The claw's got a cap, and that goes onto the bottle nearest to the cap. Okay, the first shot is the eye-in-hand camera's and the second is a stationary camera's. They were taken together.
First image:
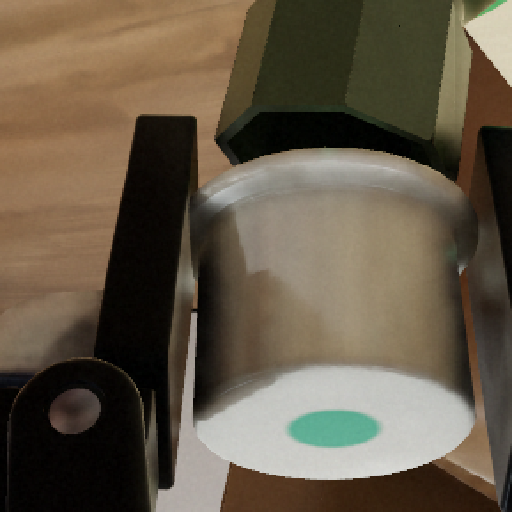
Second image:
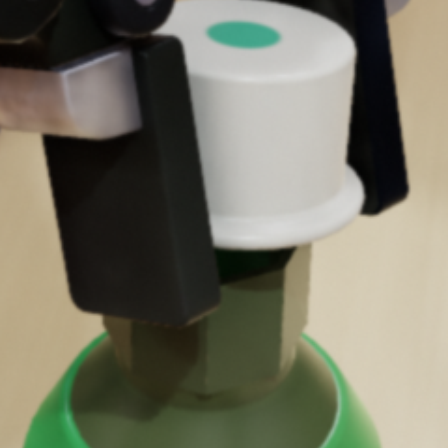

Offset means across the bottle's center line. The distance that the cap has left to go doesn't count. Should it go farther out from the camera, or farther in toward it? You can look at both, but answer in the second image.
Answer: Farther out from the camera, 2.3 mm.
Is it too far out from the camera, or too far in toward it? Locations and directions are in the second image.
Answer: Too far in toward the camera, 2.3 mm.
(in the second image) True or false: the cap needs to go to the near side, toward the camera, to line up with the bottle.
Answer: False
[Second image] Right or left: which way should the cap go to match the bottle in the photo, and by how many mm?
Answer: Left, 3.3 mm
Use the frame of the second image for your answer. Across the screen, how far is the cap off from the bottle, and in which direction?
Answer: 3.3 mm to the right
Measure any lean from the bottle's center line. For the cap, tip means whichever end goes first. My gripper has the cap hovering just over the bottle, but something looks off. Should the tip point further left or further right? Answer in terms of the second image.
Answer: Further right.
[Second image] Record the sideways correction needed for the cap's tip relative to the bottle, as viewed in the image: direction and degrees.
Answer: Right, 3°
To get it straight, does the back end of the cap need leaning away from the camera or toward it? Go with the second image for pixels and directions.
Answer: Toward the camera
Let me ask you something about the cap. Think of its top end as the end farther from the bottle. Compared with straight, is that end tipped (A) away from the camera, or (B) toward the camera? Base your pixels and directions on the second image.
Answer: A
